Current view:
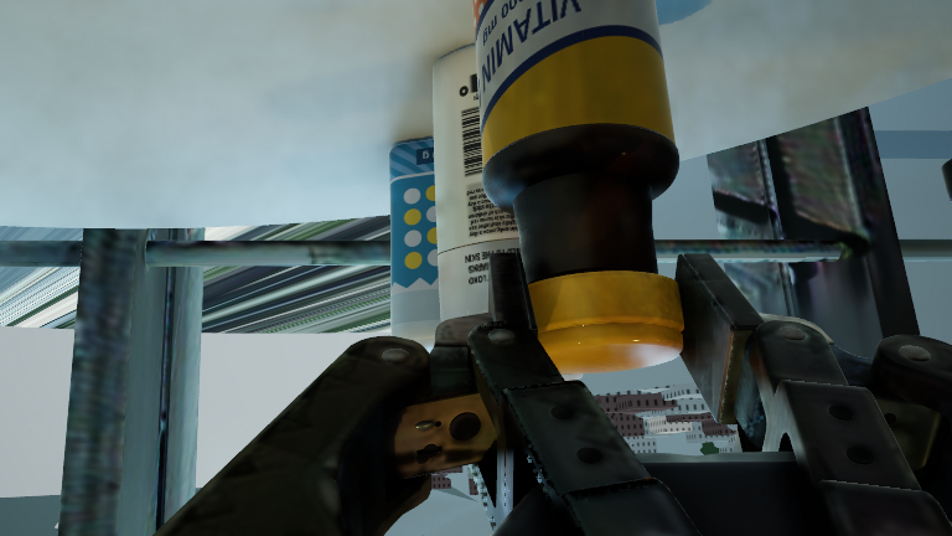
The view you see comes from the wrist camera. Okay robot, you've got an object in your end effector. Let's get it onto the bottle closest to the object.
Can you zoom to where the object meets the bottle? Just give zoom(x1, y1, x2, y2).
zoom(470, 140, 730, 400)
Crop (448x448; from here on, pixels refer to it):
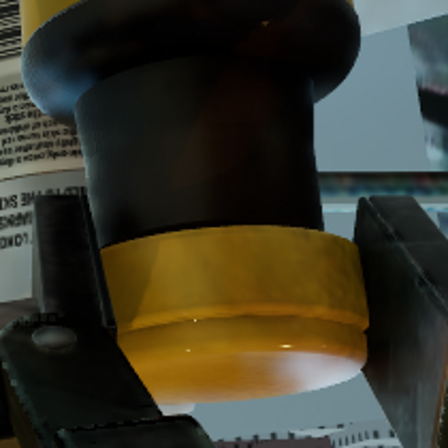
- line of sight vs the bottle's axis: 76.5°
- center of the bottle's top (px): x=207, y=251
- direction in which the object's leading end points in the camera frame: [-0.04, -0.95, 0.30]
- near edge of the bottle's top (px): x=204, y=221
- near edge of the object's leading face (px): x=207, y=227

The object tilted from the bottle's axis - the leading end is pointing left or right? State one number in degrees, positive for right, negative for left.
0.2
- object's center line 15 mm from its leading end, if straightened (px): x=221, y=379

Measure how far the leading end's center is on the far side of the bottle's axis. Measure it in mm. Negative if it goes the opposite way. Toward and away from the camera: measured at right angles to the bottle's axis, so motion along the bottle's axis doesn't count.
1.6
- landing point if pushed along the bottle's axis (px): x=209, y=253
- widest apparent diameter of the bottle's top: 235 px
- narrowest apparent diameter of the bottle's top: 54 px
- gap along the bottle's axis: 2.3 mm
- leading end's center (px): x=210, y=269
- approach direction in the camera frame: [-0.05, -0.96, 0.27]
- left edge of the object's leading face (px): x=66, y=282

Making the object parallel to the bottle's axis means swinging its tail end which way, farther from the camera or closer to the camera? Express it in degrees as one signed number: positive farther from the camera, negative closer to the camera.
2.2

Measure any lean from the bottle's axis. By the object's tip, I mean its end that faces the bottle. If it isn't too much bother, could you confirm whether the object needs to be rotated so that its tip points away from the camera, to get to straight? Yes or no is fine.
No
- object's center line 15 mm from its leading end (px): x=221, y=378
